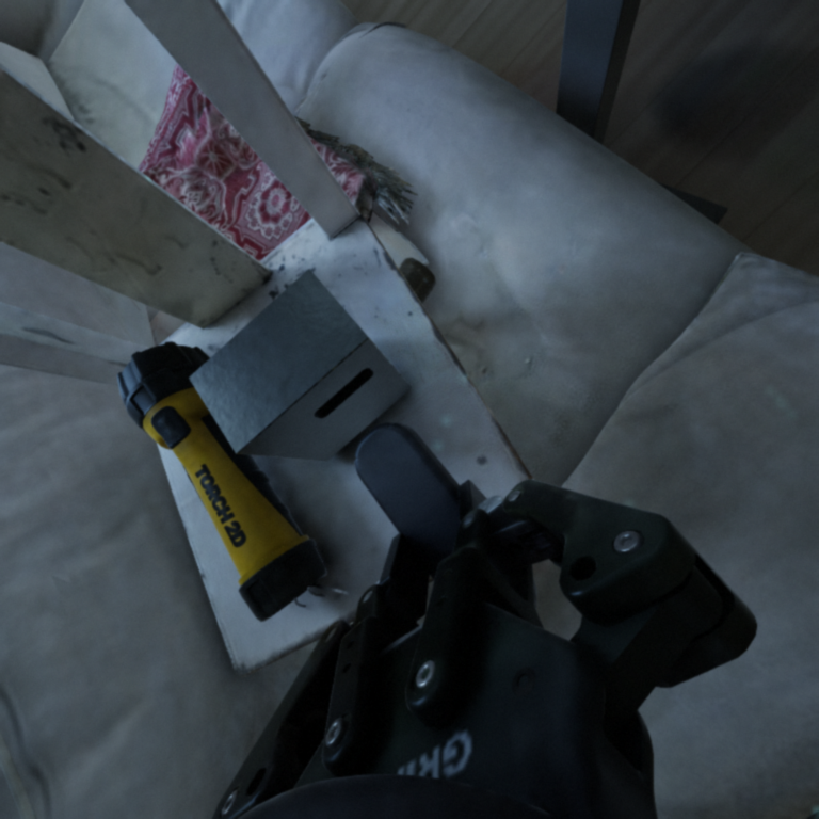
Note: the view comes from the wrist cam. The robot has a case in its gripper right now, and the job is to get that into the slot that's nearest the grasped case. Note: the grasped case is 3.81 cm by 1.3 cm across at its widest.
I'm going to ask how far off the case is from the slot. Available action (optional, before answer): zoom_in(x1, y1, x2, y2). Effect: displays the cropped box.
zoom_in(240, 260, 540, 560)
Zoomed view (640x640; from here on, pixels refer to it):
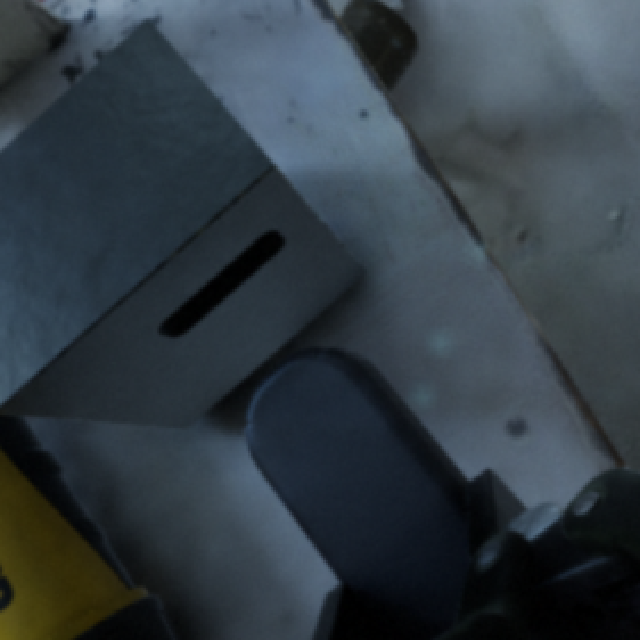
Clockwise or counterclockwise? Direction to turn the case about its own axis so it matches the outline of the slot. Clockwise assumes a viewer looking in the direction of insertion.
Clockwise
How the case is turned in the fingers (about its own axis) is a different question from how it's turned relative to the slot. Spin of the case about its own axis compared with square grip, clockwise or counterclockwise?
Counterclockwise
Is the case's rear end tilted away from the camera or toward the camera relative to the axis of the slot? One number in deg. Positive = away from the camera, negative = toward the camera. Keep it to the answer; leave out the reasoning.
0.9
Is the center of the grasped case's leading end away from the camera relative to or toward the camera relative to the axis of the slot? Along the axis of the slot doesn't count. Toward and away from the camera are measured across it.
Away
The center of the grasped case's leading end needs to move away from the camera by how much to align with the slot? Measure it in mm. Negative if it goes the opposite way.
-3.8
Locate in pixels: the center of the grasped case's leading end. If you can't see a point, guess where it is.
(277, 369)
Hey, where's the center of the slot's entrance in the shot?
(222, 285)
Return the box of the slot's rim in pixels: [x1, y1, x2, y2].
[152, 226, 289, 340]
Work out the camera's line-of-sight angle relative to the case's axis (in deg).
73.7°
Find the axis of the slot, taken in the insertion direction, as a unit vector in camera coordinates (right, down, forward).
[-0.62, -0.74, 0.28]
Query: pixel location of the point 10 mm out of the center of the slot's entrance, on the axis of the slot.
(245, 314)
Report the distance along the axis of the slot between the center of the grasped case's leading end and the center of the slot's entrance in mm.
25.0 mm
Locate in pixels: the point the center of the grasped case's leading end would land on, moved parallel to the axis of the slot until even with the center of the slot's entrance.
(220, 295)
